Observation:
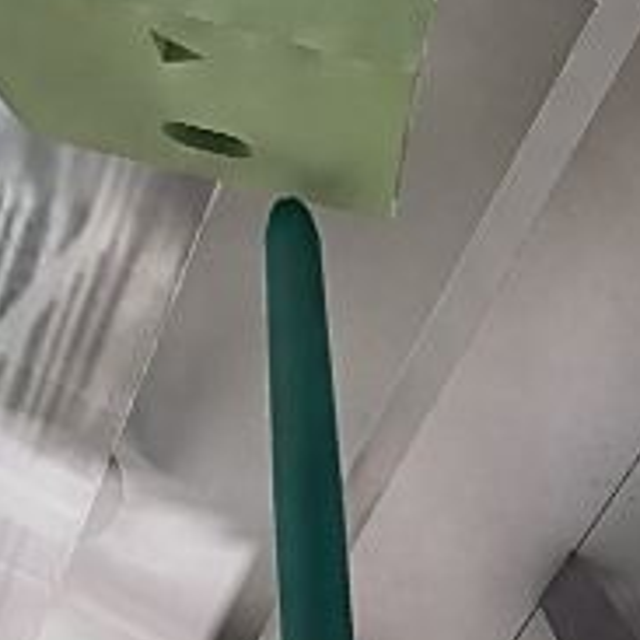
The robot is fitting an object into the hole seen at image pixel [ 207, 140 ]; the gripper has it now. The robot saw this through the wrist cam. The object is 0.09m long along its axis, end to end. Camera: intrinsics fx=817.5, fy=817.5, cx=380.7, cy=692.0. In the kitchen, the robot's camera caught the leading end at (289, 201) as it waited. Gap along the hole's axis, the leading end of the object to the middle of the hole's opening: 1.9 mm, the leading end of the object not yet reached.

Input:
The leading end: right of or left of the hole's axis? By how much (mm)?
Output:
8 mm right

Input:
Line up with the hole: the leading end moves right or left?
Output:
left

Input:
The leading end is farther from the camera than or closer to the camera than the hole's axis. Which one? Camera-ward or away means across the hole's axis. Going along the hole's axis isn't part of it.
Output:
farther

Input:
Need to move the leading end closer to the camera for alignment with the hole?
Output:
yes

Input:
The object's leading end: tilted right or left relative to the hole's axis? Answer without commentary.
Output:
left
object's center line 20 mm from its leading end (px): (304, 428)
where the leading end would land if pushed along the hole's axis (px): (292, 178)
